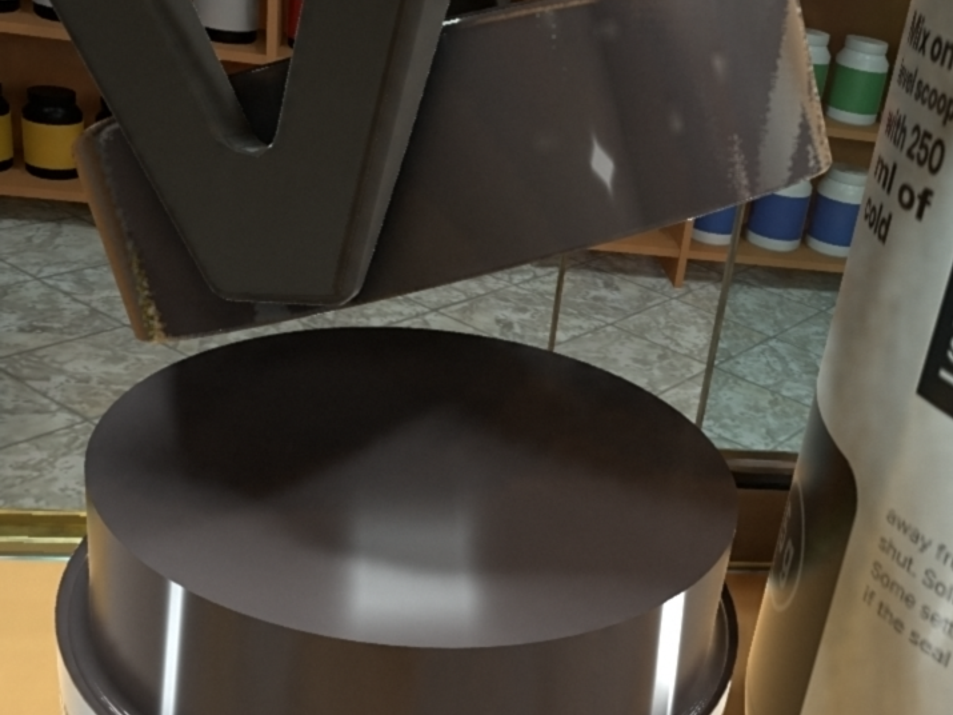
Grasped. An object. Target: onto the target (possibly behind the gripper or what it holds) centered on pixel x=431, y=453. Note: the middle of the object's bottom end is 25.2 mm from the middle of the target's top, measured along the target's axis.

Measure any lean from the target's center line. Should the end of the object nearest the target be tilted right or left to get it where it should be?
left
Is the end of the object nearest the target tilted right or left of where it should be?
right
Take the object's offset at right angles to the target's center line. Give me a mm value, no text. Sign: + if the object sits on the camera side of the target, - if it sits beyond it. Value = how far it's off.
-13.2
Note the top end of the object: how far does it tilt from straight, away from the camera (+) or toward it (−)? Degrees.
16°
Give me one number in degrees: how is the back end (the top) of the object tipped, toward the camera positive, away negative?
-16°
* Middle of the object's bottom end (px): (494, 246)
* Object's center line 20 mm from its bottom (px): (453, 96)
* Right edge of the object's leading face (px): (819, 164)
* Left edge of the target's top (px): (96, 420)
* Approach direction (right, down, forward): [-0.17, 0.88, 0.44]
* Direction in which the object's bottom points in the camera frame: [0.23, 0.94, 0.24]
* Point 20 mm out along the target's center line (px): (445, 314)
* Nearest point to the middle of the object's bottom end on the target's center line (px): (448, 275)
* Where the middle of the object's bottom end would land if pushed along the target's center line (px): (475, 412)
